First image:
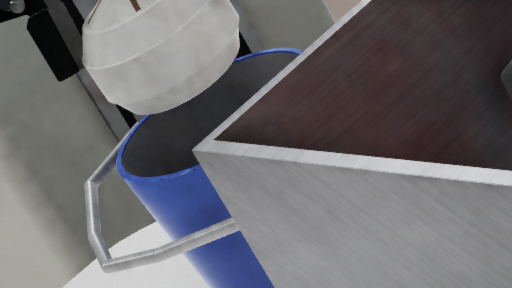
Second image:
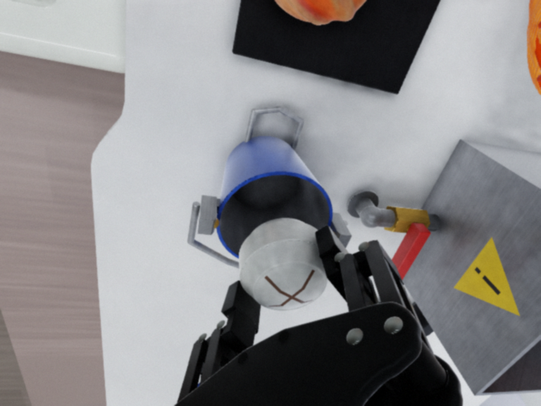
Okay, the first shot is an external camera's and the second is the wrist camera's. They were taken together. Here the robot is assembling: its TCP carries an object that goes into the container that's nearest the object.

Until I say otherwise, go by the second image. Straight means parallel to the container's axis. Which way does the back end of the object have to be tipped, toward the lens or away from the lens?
Toward the lens
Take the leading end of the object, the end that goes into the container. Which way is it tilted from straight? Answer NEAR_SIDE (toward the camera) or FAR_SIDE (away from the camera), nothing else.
NEAR_SIDE
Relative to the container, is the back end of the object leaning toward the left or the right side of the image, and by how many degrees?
Toward the left side, 1.6 degrees
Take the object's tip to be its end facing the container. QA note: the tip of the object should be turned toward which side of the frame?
Left
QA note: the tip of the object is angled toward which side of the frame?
Right
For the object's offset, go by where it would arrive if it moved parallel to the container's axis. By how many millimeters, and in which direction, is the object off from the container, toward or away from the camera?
2.7 mm away from the camera
